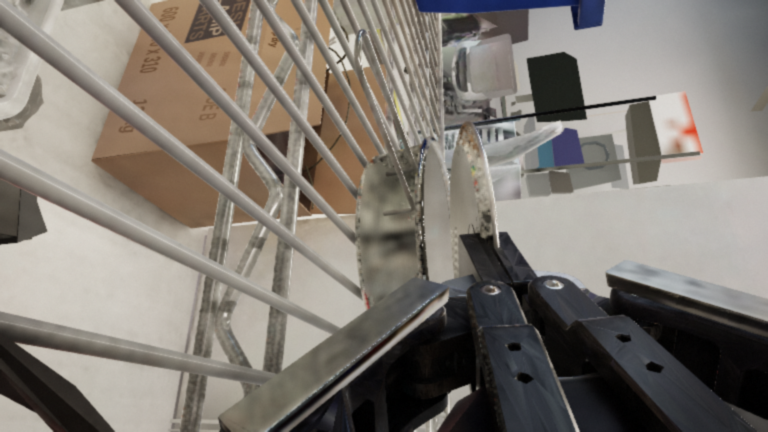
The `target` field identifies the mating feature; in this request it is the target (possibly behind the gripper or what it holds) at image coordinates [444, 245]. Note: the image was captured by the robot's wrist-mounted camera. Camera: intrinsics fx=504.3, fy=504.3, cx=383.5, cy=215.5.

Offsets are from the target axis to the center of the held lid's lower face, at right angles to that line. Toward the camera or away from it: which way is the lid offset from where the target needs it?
Toward

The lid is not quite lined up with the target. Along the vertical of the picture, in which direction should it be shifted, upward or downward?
Upward

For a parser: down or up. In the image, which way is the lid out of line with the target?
down

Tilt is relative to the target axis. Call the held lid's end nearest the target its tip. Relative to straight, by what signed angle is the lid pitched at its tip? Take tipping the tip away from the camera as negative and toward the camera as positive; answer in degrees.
+14.2°

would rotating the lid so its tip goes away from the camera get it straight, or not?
yes

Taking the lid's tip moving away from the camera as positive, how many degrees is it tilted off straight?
-14.2°
